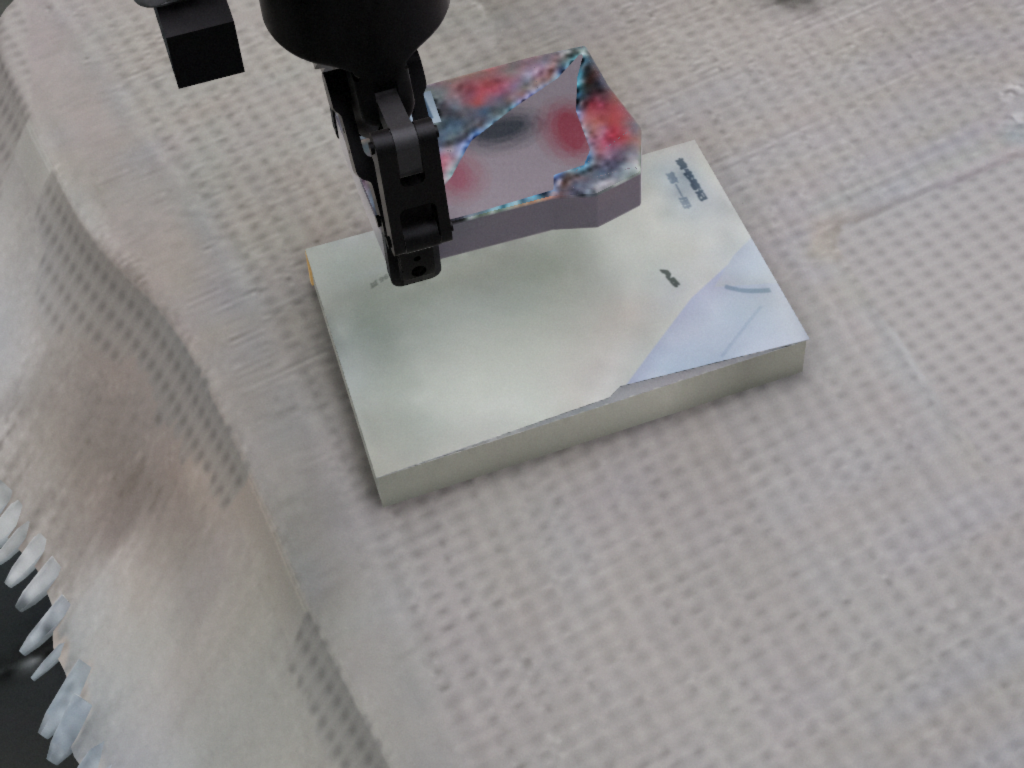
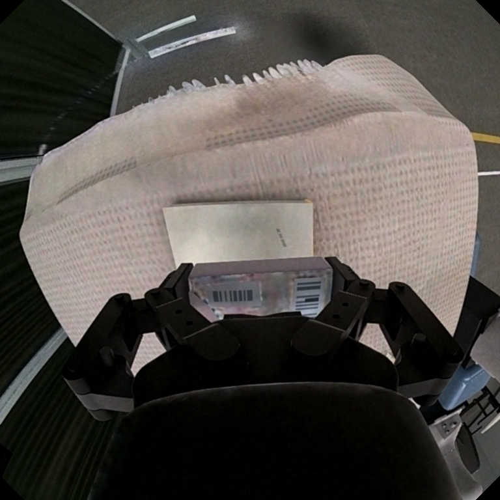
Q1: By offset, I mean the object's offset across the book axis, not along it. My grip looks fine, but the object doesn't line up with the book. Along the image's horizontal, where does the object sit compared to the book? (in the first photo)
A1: To the left of it.

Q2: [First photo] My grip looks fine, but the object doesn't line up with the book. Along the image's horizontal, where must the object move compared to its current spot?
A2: To the right of it.

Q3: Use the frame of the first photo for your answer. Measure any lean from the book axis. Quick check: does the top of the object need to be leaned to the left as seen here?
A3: No.

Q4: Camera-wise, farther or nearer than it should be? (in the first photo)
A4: Farther

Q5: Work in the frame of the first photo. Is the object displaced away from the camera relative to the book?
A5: Yes
